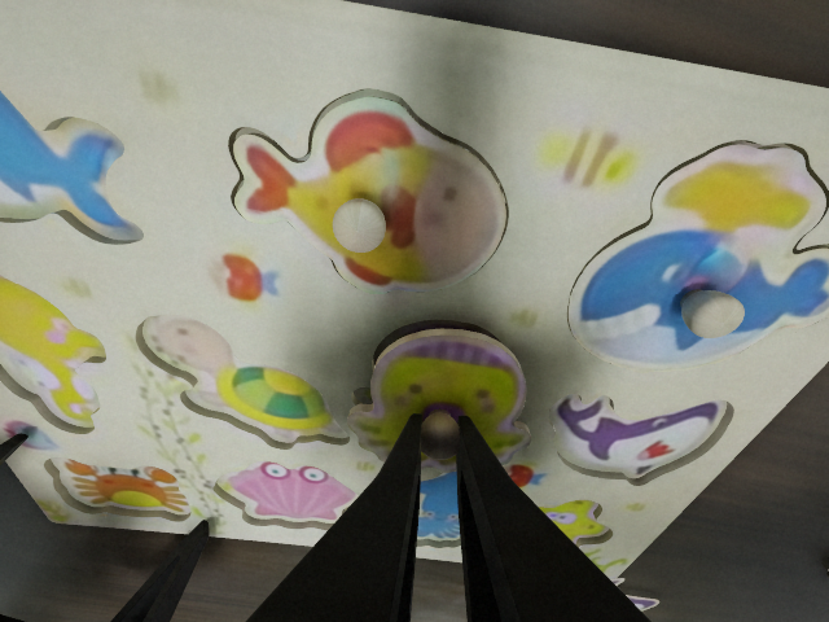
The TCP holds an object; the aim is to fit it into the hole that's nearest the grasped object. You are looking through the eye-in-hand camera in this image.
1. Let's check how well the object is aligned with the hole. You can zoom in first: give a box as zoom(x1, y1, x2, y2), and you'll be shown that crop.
zoom(330, 250, 680, 600)
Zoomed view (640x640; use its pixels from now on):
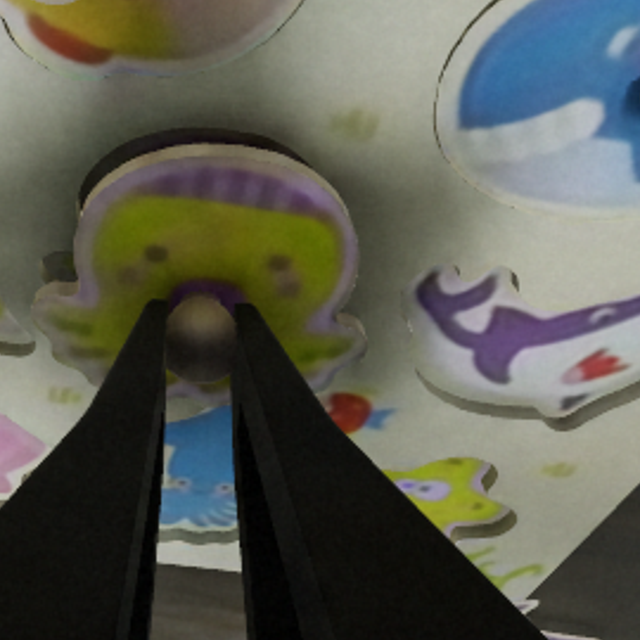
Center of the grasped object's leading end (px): [204, 291]
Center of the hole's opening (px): [196, 260]
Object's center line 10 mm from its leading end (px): [206, 335]
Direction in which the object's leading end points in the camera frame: [0.04, -0.47, 0.88]
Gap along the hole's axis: 1.25 cm
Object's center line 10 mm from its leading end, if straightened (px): [207, 338]
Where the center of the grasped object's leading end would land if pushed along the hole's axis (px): [201, 241]
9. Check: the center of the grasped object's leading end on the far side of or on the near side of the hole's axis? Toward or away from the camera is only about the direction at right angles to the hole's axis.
Near side
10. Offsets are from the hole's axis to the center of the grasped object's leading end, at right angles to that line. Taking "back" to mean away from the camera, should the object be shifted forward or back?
back
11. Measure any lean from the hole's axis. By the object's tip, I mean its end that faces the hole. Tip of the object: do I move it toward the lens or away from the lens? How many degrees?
Toward the lens, 3°
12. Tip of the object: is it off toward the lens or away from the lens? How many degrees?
Away from the lens, 3°
